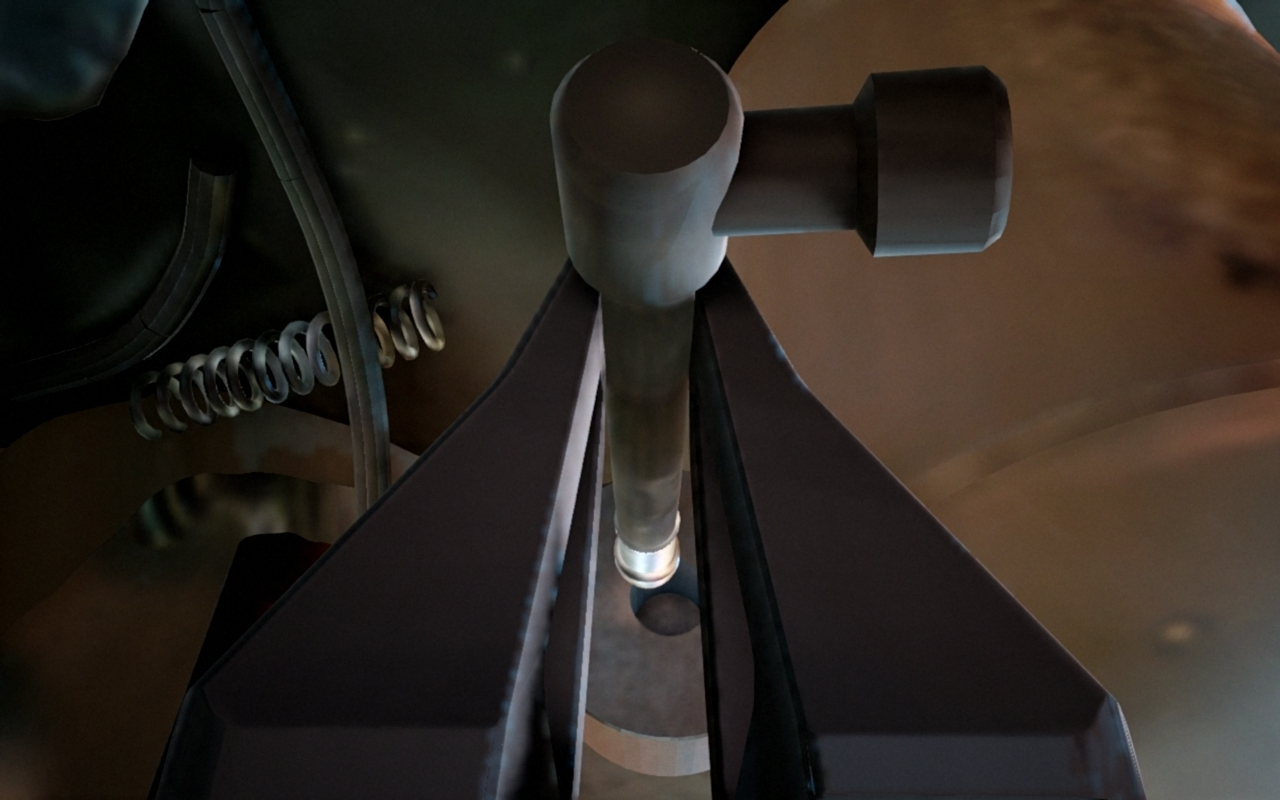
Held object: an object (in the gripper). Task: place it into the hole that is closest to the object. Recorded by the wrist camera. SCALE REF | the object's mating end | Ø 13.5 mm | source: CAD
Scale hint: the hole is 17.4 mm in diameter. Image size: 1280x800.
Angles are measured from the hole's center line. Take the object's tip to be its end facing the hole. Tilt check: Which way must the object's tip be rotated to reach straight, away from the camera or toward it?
The tip must be rotated 6° toward the camera.
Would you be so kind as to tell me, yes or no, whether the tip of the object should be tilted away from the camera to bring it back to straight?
No
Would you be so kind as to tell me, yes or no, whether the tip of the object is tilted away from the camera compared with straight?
Yes
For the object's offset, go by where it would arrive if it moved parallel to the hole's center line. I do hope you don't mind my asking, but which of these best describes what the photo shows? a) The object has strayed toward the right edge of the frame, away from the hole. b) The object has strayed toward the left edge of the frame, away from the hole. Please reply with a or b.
b
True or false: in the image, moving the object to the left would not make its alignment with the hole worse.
False
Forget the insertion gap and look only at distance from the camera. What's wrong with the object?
Too far from the camera.
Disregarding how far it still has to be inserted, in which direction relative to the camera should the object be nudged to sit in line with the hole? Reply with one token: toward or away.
toward
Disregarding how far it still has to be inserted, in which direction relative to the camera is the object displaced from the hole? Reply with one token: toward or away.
away
